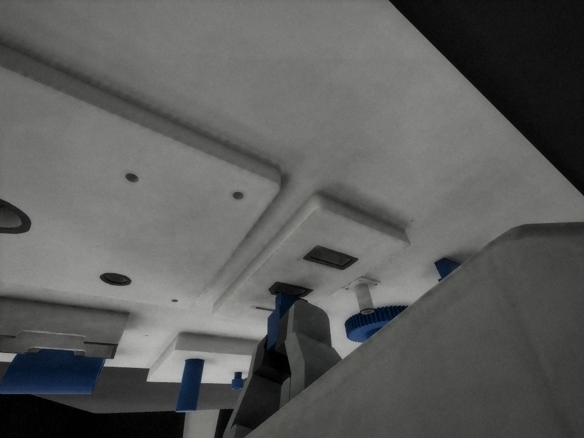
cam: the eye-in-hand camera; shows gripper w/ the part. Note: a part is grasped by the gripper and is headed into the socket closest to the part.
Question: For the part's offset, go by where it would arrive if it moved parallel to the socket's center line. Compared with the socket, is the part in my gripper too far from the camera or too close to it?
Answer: It's too far from the camera.
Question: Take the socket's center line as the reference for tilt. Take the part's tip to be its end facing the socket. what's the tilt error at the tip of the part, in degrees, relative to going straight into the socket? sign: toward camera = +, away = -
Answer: -15°
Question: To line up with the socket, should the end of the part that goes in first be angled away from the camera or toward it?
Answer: toward
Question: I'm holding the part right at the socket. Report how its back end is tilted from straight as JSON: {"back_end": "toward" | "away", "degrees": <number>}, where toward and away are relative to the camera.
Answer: {"back_end": "toward", "degrees": 15}
